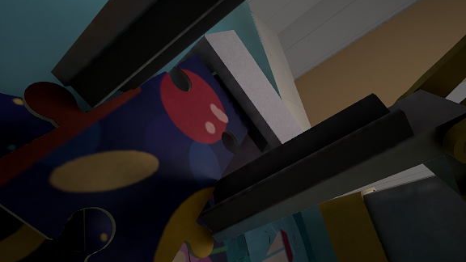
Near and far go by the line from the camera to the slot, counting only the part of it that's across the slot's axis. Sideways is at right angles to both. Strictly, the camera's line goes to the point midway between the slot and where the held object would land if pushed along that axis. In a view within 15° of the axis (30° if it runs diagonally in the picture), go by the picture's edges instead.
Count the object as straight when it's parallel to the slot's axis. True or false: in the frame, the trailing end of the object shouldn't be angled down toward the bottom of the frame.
True
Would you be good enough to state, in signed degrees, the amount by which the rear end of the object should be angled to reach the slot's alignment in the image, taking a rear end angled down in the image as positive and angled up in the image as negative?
-6°
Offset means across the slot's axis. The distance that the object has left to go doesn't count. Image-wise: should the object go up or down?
Down
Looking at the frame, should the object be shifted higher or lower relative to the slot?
Lower
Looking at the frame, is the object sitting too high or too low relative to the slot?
Too high
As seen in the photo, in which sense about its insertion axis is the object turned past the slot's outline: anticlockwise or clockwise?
clockwise
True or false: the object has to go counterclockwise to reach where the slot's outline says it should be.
True.
